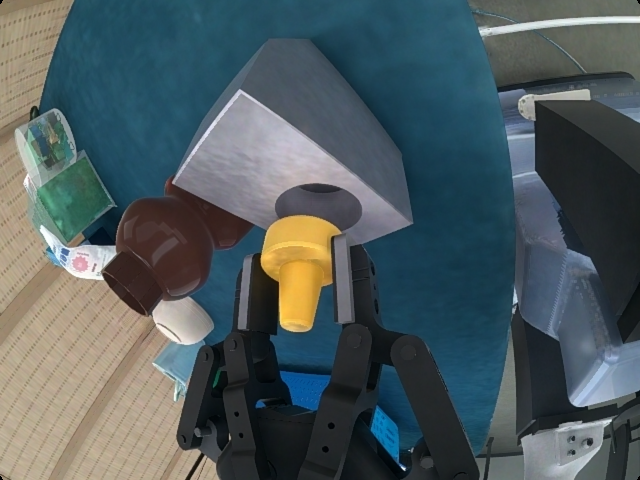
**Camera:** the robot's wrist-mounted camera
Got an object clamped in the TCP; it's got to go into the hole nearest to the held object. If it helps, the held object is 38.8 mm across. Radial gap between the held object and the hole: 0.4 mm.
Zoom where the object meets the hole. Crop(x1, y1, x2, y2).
crop(220, 140, 450, 370)
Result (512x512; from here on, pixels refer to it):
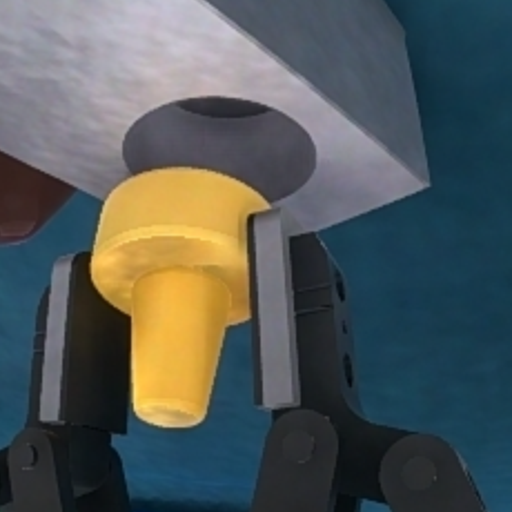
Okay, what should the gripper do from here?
Tilt the object's rear end 8° further from the camera, pivoting on its leading end. Shift the object 5.3 mm to the right and 16.2 mm nearer to the camera. Then slide it straight in.
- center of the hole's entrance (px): [219, 160]
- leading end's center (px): [189, 222]
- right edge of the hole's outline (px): [315, 168]
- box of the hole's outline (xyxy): [122, 96, 316, 209]
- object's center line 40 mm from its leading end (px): [171, 393]
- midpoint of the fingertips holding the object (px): [181, 273]
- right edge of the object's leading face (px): [276, 230]
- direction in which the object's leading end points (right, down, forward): [0.06, -0.80, 0.60]
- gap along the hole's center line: 6.0 mm
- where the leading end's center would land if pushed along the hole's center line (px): [191, 199]
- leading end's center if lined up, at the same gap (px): [217, 185]
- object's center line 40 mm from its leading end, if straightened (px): [175, 401]
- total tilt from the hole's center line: 8°
